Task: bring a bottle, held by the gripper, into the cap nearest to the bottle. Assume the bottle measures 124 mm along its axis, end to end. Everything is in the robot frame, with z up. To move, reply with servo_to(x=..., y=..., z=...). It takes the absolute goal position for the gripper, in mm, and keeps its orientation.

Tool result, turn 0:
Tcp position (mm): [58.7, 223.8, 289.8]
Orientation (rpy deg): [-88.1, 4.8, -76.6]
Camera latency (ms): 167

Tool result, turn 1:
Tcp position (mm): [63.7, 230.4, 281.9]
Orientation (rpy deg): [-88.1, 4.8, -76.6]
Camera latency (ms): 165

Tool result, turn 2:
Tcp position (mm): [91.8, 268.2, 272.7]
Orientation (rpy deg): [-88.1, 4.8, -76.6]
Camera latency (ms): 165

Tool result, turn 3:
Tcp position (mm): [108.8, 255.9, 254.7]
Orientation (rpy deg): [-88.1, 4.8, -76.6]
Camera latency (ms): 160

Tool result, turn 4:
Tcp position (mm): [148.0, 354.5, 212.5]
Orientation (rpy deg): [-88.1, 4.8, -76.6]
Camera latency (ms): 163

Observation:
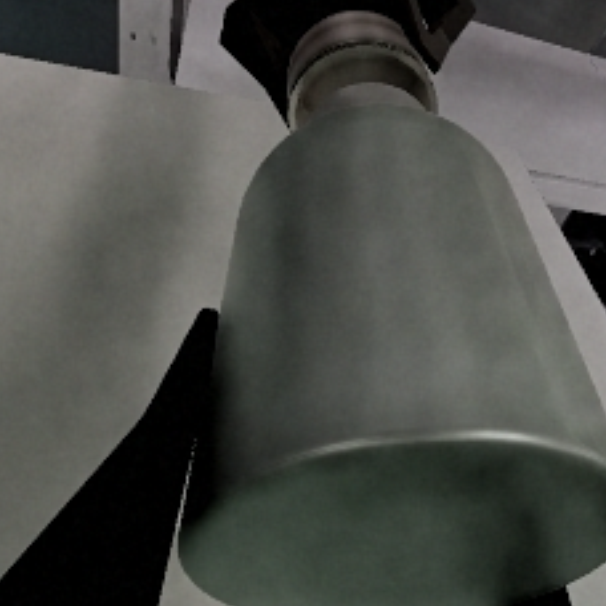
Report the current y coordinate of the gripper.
354.5
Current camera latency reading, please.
163 ms
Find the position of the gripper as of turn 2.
[91.8, 268.2, 272.7]
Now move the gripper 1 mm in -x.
servo_to(x=147.0, y=354.5, z=212.5)
